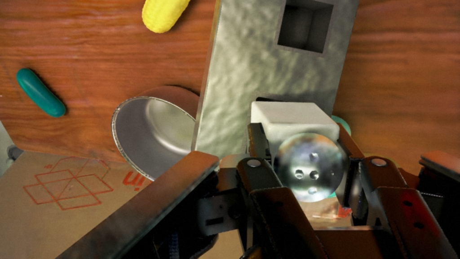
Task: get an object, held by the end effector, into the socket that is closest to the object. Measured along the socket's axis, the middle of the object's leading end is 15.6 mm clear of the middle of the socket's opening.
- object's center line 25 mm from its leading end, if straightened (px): (294, 144)
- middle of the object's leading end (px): (281, 133)
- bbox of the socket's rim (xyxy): [243, 96, 319, 168]
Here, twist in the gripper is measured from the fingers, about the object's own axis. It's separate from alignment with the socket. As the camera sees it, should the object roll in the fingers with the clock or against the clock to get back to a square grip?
against the clock
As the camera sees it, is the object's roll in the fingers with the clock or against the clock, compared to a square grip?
with the clock
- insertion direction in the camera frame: [-0.11, -0.22, 0.97]
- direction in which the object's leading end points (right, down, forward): [-0.01, -0.17, 0.98]
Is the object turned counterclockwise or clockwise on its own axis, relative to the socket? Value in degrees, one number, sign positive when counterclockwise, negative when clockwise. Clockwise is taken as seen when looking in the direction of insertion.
9
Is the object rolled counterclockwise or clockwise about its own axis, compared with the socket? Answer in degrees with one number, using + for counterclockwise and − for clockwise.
9
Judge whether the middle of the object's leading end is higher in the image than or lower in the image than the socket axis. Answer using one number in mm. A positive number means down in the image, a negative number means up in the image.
-3.9
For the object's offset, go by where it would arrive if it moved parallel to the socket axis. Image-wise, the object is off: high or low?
High
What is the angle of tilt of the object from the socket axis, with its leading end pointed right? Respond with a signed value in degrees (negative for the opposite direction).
6
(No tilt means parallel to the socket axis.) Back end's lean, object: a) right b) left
b
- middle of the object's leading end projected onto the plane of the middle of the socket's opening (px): (275, 127)
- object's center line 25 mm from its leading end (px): (289, 142)
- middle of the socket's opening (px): (281, 133)
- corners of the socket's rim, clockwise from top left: (256, 96), (319, 107), (304, 168), (243, 159)
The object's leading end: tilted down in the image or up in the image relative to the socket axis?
down
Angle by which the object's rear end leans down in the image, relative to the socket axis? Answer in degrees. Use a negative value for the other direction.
-3
